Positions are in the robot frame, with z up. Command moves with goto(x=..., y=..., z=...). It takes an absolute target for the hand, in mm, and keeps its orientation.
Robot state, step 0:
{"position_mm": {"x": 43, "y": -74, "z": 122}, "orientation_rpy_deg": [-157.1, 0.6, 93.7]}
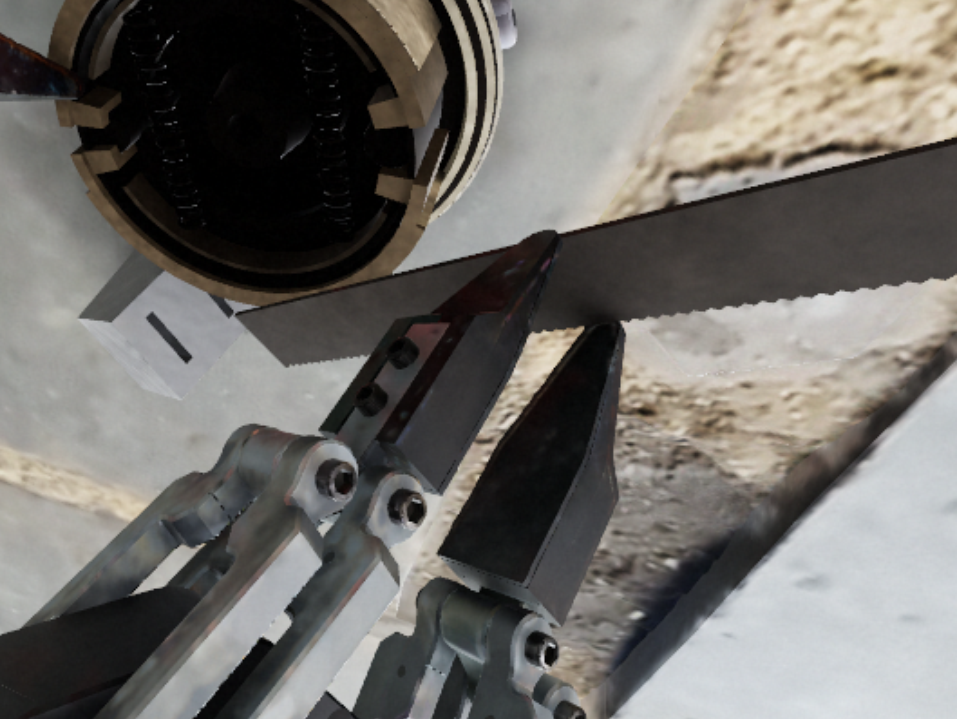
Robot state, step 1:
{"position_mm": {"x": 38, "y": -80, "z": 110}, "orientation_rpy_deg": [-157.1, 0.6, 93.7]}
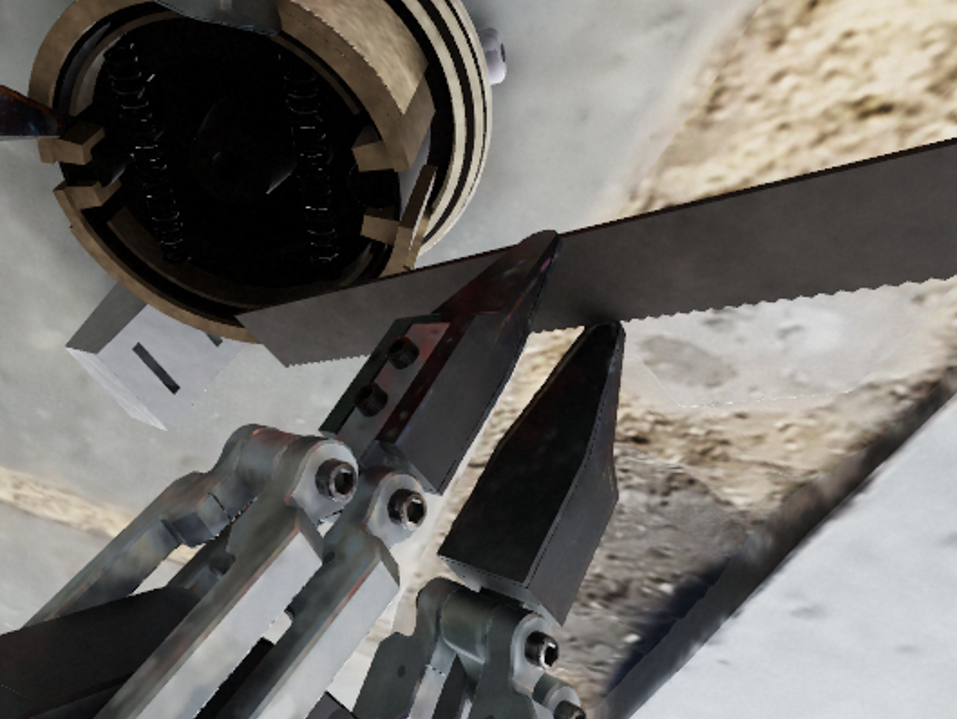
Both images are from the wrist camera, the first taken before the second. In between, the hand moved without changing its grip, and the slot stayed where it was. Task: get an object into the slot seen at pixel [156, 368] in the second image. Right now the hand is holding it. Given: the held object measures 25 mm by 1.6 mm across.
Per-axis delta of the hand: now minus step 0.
{"x": -5, "y": -6, "z": -12}
